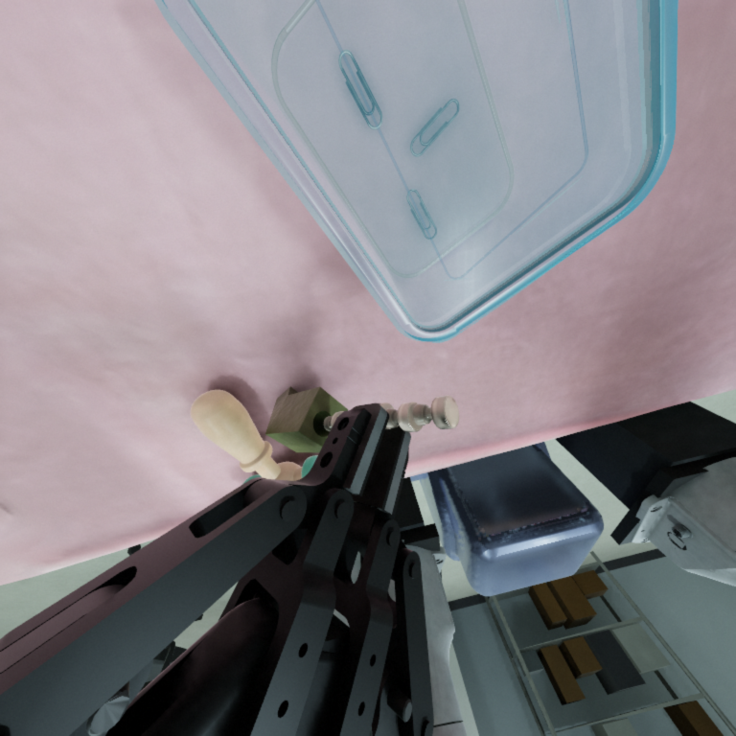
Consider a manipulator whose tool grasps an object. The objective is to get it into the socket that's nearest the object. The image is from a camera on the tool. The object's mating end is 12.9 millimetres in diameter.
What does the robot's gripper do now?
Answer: Tilt the object's back end 4° to the far side, pivoting on its leading end. Move the object 1.8 mm to the near side. Then slide it straight in.
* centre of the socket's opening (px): [323, 423]
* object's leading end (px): [328, 423]
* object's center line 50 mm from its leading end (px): [390, 418]
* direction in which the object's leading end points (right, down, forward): [-0.70, 0.21, 0.68]
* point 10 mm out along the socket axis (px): [334, 422]
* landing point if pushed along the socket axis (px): [326, 424]
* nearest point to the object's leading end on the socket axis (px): [326, 423]
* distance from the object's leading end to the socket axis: 1.8 mm
